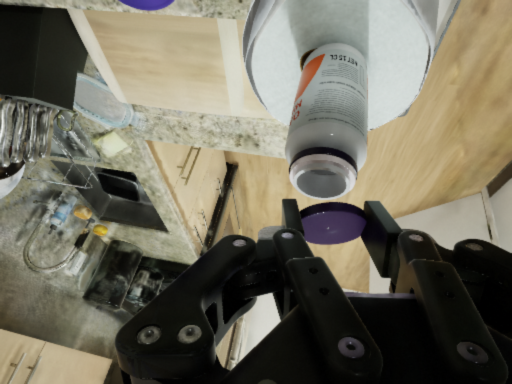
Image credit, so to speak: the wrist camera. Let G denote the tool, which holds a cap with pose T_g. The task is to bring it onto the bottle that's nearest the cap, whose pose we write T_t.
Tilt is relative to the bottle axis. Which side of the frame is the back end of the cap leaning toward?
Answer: Right
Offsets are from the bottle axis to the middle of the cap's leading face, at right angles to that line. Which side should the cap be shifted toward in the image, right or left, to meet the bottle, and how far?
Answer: Left, 6 mm
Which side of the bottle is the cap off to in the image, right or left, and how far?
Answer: Right, 6 mm
